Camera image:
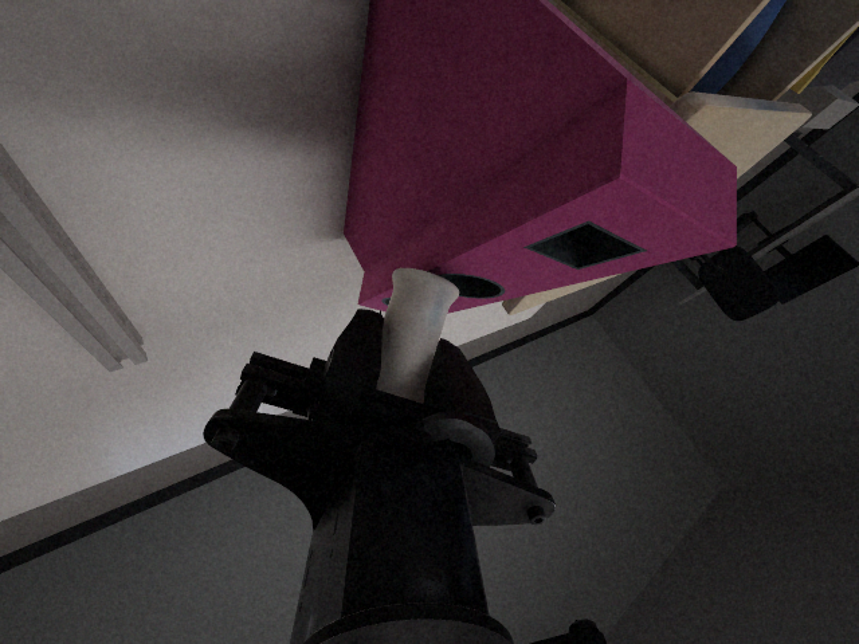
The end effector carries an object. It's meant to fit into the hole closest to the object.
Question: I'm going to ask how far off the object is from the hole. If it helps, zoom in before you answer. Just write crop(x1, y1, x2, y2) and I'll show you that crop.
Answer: crop(270, 220, 520, 470)
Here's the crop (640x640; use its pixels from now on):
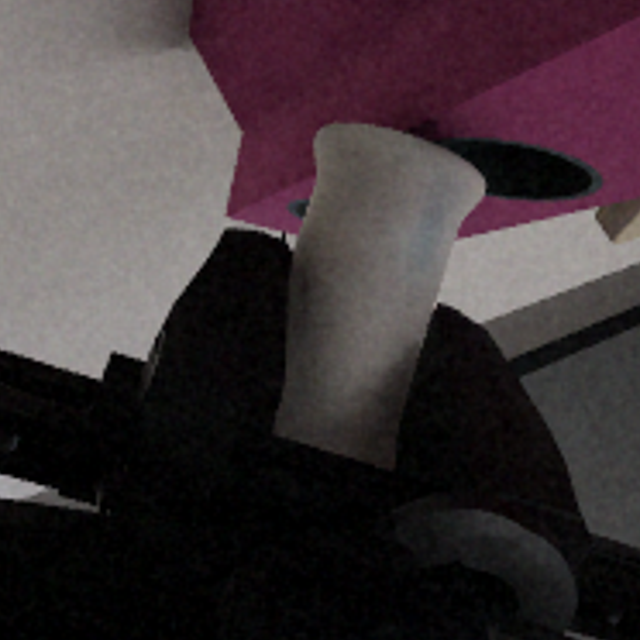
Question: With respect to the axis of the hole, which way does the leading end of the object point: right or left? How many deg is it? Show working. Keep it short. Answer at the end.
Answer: Leading end at [401, 159]
30 mm back along its center line: [347, 330]
If it were straight, that would be at [371, 335]
The difference has a component of 24.0 px left
At about 6.19 px/mm, that's 24.0 / 6.19 = 3.9 mm
Its rear end leans asin(3.9 / 30) = 7° that way, so its leading end points right
Final answer: 7 degrees right
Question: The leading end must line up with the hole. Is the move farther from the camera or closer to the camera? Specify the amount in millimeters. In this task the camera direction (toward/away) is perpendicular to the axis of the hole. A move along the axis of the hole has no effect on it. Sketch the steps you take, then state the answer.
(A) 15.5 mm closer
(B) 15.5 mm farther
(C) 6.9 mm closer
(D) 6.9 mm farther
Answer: Leading end at [401, 159], hole at [504, 172]
Gap along the axis ≈ 2.8 mm
Pushed straight in, it lands at [404, 143]
Its miss has a component of 12.3 px closer to the camera
Scale that way ≈ 1.78 px/mm
Offset = 12.3 / 1.78 = 6.9 mm
Final answer: D
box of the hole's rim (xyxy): [419, 141, 592, 198]
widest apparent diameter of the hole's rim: 175 px
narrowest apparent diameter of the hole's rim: 52 px
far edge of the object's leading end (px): [402, 184]
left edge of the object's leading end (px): [317, 135]
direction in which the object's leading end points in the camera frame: [0.29, -0.94, 0.19]
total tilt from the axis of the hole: 7 degrees
